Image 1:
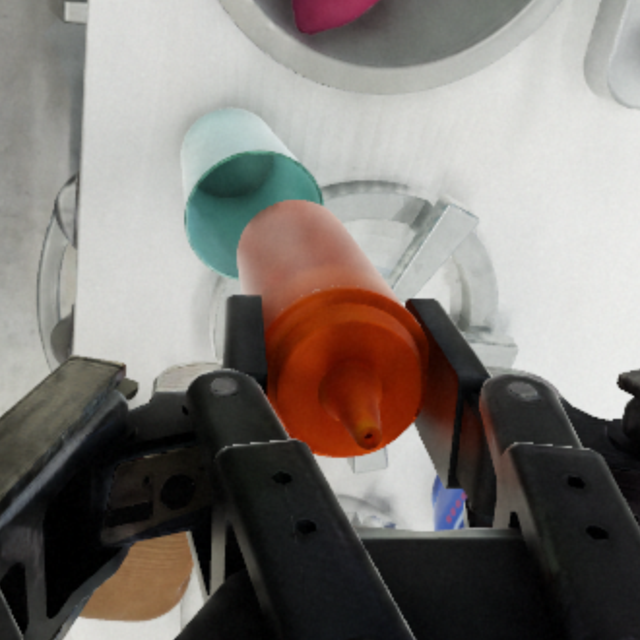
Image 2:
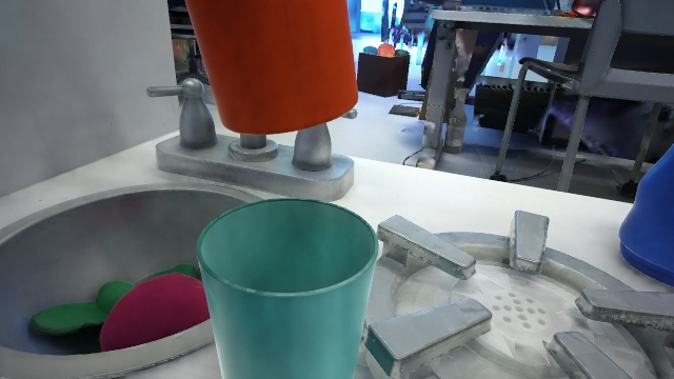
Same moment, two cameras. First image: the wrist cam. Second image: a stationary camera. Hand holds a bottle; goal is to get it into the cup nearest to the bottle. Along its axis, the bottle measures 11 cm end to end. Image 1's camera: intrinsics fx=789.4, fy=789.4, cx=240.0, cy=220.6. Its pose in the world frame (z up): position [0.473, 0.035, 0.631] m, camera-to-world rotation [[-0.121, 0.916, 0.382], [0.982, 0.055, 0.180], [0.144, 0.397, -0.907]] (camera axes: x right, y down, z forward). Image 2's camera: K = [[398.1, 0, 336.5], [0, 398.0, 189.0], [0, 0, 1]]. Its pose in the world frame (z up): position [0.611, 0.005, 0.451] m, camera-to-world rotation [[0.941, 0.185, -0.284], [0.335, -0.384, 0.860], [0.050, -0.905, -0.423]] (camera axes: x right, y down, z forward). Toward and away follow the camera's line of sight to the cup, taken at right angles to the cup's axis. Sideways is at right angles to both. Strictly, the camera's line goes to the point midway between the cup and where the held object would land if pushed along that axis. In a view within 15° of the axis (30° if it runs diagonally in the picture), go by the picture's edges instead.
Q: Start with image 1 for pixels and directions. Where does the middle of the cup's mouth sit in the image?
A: (255, 218)

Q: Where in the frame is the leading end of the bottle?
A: (293, 254)

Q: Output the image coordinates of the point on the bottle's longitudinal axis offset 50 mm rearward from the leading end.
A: (318, 313)

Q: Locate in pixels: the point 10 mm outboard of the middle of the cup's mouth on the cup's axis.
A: (260, 230)

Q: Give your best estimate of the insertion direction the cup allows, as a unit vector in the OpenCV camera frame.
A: [-0.14, -0.40, 0.91]

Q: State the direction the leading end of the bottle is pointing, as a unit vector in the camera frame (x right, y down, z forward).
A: [-0.05, -0.23, 0.97]

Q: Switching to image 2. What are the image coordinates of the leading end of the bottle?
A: (291, 111)

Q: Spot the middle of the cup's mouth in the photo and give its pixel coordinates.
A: (290, 236)

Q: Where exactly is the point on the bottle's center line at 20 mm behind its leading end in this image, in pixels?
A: (273, 24)

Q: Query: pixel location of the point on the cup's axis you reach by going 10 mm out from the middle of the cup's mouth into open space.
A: (290, 203)

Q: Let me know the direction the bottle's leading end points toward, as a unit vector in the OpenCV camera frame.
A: [0.14, 0.87, 0.47]

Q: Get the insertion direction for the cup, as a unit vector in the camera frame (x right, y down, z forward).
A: [-0.05, 0.90, 0.42]

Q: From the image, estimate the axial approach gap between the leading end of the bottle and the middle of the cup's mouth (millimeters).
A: 32 mm

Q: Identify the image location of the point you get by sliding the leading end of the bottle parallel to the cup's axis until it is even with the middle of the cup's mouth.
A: (290, 224)

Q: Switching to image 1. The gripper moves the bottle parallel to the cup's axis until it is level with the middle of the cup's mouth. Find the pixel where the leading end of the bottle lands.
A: (273, 212)

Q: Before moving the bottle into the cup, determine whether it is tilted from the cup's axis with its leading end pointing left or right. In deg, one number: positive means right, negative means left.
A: 1

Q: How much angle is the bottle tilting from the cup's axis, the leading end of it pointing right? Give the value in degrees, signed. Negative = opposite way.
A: 1

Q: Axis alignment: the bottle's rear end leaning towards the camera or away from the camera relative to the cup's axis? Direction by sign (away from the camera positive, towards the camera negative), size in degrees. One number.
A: -11

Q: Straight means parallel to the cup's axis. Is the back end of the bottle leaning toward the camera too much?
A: Yes

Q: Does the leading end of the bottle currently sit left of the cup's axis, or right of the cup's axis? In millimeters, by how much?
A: right, 6 mm

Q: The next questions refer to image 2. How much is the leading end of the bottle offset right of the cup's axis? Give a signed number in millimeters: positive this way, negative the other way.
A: 0

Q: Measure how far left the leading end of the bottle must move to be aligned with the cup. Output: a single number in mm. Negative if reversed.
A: 0

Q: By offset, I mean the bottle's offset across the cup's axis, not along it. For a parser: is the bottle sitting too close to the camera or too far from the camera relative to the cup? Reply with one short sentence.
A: It is too far from the camera.
